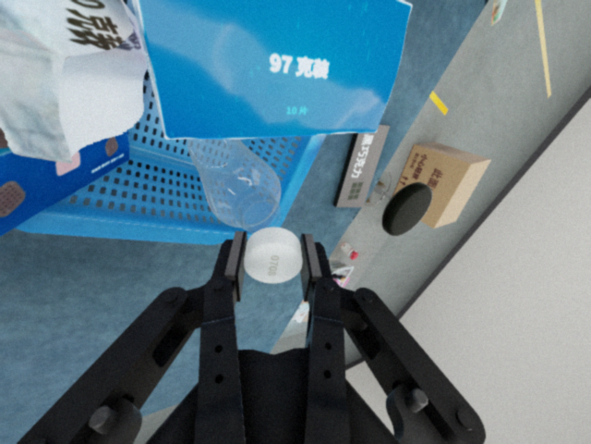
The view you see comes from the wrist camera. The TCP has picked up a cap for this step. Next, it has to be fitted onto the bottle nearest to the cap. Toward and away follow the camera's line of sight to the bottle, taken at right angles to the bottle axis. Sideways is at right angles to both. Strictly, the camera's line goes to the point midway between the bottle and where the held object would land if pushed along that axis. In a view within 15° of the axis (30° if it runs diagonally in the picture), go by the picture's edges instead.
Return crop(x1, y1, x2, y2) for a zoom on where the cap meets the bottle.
crop(210, 170, 320, 280)
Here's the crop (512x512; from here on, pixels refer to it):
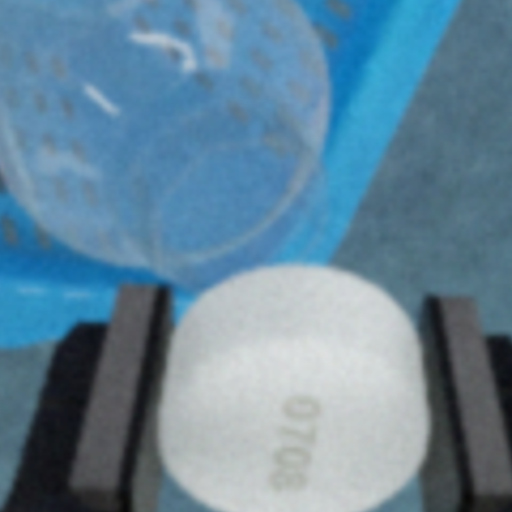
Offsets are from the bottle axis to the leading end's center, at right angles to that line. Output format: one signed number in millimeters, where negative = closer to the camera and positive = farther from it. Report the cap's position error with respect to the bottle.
10
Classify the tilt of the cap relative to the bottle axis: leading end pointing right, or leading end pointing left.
Right
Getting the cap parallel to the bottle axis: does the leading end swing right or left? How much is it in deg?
Left, 22°
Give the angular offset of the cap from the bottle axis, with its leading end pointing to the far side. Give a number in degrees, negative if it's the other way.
10
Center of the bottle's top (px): (244, 221)
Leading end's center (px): (296, 357)
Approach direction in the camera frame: [-0.47, -0.54, 0.70]
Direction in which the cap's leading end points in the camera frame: [-0.07, -0.60, 0.80]
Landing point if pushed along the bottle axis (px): (244, 277)
